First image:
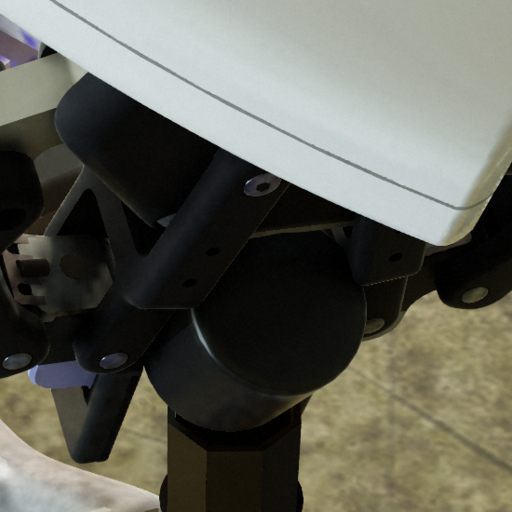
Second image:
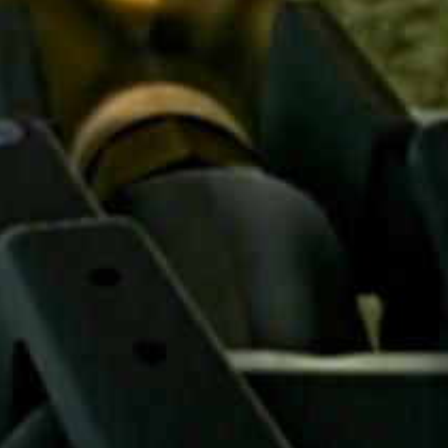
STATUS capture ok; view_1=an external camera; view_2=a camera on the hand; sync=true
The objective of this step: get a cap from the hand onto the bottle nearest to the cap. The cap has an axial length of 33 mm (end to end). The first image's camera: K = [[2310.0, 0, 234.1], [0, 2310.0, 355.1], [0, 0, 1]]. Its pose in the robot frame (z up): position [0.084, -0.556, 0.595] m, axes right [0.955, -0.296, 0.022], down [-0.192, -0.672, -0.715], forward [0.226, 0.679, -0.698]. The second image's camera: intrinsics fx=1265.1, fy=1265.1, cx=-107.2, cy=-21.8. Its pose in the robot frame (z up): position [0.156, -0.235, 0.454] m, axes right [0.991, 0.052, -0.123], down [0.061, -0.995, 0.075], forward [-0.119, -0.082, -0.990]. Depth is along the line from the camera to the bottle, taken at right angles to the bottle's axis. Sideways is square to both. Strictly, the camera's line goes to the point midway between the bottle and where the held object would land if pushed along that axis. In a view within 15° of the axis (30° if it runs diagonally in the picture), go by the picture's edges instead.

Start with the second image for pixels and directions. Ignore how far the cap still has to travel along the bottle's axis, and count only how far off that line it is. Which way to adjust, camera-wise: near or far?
Far.
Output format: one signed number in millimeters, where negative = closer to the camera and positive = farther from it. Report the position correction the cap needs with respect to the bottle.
4
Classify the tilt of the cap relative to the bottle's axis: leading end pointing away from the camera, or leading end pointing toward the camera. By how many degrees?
35° toward
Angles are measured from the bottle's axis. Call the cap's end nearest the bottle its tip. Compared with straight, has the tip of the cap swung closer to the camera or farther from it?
closer
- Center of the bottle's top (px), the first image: x=234, y=402
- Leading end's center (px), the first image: x=221, y=347
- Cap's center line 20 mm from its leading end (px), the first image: x=256, y=320
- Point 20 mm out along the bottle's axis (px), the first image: x=236, y=321
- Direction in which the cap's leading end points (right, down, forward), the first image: [-0.30, 0.23, 0.93]
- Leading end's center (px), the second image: x=194, y=255
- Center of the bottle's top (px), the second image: x=194, y=259
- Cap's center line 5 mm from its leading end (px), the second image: x=202, y=291
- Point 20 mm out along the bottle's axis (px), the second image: x=215, y=314
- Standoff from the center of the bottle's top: 11 mm
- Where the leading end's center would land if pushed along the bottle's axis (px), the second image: x=184, y=229
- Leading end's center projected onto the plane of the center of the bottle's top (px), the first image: x=220, y=390
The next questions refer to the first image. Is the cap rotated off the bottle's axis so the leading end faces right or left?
Left
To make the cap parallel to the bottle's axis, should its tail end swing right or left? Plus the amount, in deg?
17° left
